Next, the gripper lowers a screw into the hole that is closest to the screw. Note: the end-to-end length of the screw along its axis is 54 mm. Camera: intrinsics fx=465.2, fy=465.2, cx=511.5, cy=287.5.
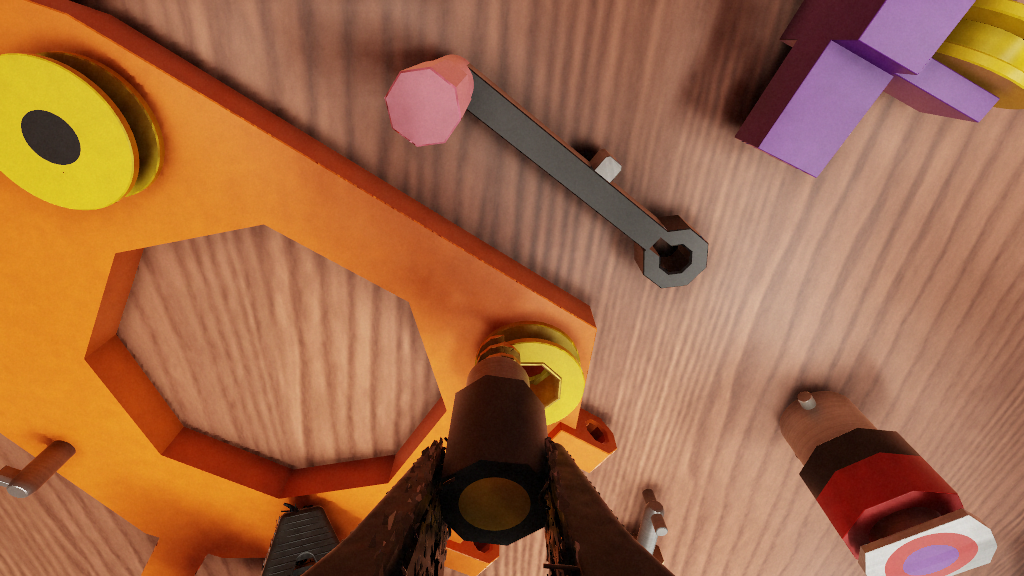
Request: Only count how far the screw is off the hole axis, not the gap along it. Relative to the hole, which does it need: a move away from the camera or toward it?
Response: away
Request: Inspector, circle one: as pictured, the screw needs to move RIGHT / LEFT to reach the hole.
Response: Right
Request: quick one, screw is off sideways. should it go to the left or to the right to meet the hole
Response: to the right
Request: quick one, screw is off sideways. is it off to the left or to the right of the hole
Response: to the left
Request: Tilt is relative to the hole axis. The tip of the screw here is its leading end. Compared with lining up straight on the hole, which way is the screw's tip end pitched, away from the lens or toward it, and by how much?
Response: Away from the lens, 6°
